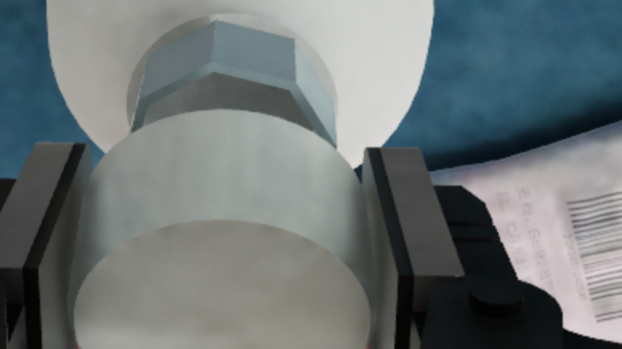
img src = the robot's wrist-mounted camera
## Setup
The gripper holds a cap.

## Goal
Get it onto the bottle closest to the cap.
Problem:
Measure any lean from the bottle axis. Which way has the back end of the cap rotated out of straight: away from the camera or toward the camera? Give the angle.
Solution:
Away from the camera, 11°

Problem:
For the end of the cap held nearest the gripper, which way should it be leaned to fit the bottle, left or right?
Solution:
left

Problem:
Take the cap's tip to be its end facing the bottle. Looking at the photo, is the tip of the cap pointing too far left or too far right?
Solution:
It's pointing too far left.

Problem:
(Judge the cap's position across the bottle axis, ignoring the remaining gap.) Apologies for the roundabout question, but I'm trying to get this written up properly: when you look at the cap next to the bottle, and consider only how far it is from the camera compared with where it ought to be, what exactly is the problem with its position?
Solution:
It's too close to the camera
